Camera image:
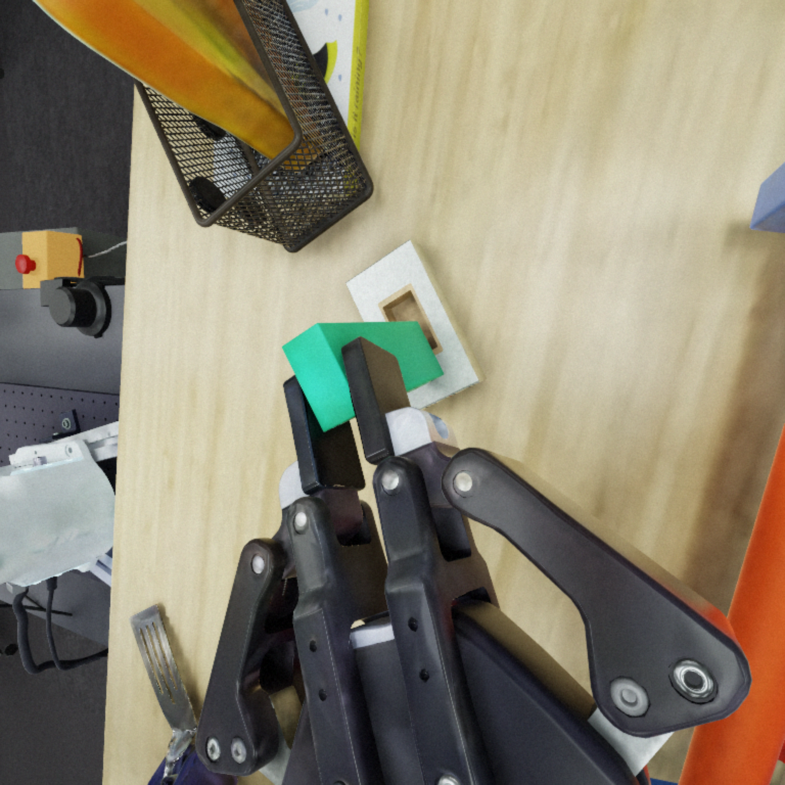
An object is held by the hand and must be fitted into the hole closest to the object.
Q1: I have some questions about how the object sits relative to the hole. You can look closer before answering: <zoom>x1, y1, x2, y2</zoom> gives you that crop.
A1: <zoom>270, 230, 500, 460</zoom>
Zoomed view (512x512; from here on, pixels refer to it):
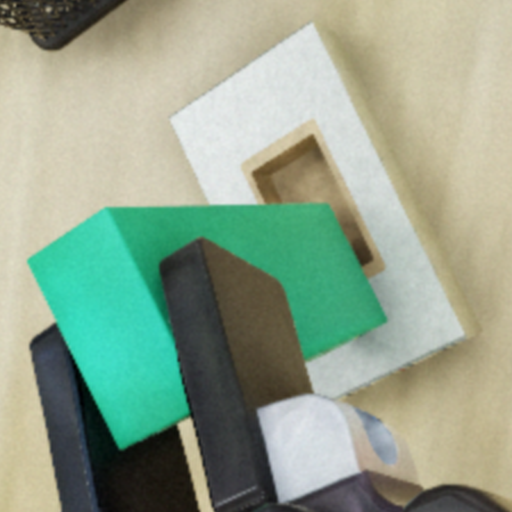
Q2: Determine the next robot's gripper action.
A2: Swing the object's tail end 3 degrees toward the top of the picture, pivoting on its leading end. Shift the object 13.5 mm toward the top of the picture and 6.0 mm away from the viewer. Then push it straight in.
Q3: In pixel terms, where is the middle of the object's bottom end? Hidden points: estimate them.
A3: (330, 277)
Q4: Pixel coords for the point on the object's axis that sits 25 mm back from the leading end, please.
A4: (288, 287)
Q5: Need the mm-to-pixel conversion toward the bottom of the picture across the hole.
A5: 4.6
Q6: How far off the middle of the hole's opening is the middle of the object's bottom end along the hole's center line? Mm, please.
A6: 3.6 mm
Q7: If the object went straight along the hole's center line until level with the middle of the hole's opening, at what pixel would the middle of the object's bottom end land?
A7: (335, 277)
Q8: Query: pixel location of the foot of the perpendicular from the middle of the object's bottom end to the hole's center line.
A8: (305, 214)
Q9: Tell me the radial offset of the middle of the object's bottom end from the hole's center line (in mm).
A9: 14.7
